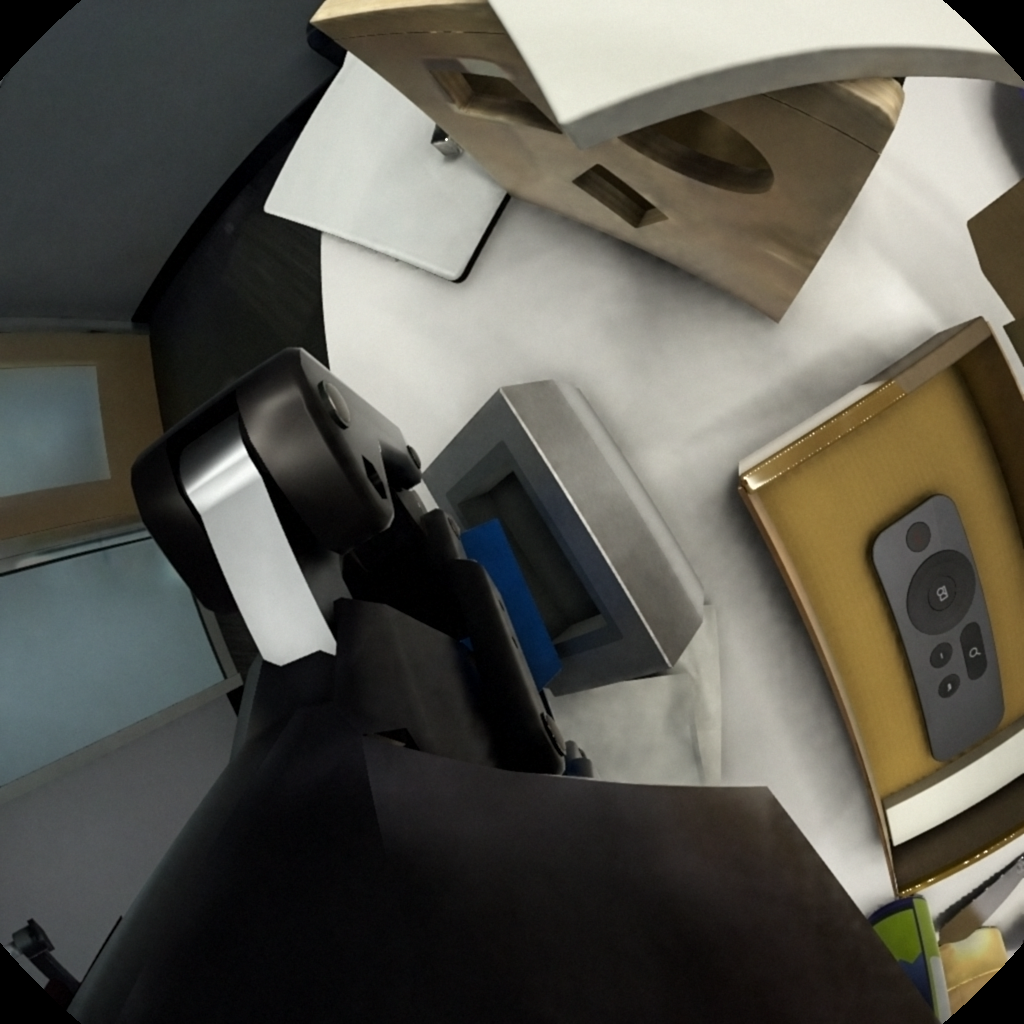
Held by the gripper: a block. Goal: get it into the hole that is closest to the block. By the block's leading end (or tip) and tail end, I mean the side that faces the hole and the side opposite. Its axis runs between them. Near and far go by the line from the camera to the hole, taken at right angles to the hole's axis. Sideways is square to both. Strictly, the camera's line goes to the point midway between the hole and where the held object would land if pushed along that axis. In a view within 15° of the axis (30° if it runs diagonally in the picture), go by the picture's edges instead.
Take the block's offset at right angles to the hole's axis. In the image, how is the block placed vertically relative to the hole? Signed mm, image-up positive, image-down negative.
-7.8 mm
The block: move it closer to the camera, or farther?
Closer
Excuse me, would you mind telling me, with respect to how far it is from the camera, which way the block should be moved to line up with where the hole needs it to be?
Nearer the camera
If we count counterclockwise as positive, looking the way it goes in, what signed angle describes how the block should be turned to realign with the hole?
9.9°
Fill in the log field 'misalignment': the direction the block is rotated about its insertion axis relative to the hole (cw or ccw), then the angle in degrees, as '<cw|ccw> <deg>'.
cw 9.9
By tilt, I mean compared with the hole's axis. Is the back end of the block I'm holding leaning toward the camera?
Yes.
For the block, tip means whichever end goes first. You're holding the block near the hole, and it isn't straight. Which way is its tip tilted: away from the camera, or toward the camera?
away
